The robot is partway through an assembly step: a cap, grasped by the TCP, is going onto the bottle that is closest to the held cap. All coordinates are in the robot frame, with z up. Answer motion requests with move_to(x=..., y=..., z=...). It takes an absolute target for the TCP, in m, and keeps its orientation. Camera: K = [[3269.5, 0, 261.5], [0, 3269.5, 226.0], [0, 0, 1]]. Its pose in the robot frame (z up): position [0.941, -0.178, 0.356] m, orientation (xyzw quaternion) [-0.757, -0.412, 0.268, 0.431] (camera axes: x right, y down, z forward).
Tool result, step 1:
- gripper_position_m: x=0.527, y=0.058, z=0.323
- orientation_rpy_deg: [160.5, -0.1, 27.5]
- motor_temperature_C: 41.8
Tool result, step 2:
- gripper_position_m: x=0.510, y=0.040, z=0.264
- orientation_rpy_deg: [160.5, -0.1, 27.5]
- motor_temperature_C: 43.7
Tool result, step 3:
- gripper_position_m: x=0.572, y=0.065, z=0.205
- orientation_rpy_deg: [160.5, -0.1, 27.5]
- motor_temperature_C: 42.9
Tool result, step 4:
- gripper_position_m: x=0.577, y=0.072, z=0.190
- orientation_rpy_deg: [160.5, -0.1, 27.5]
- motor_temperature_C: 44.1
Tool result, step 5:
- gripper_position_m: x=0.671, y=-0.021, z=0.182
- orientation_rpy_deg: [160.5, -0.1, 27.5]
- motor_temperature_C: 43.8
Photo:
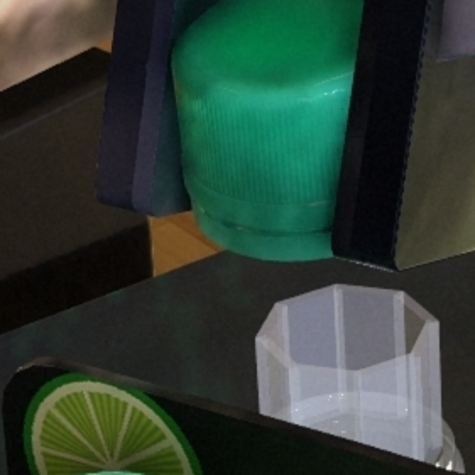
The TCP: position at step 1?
x=0.527, y=0.058, z=0.323

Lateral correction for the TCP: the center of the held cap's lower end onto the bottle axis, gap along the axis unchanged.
move_to(x=0.667, y=-0.014, z=0.182)
